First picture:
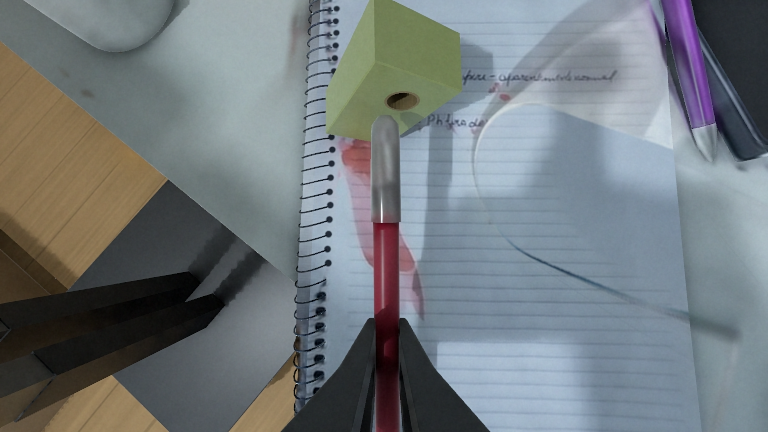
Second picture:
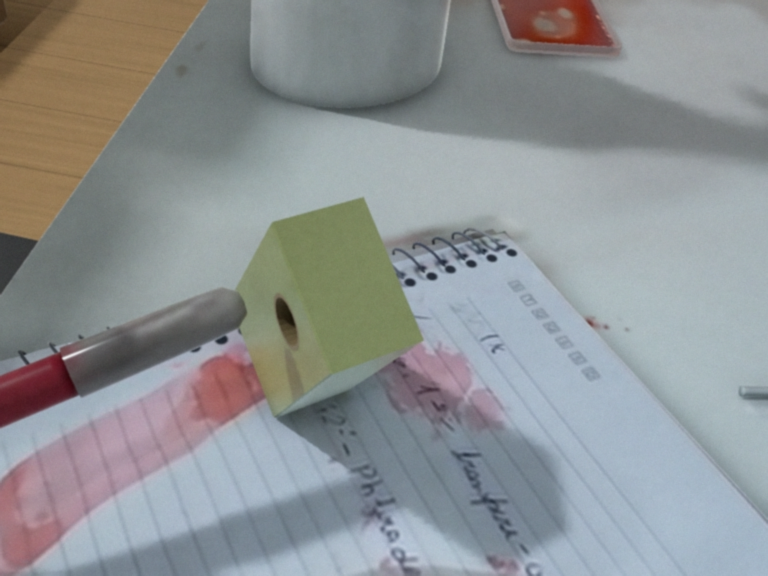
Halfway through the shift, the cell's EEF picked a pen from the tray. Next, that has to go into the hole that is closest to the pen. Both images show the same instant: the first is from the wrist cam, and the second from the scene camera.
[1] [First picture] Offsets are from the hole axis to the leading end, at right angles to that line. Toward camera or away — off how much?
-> 4 mm toward the camera.

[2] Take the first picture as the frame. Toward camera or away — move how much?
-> 4 mm away from the camera.

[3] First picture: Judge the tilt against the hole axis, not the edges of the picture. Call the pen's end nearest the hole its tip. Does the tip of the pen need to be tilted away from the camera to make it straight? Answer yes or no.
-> yes

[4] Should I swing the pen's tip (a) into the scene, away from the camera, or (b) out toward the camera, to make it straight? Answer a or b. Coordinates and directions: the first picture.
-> a

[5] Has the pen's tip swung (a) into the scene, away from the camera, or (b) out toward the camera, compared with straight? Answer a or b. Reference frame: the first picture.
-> b

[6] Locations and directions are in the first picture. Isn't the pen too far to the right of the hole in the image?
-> No

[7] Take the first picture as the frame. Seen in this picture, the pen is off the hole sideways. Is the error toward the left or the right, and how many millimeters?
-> Toward the left, 7 mm
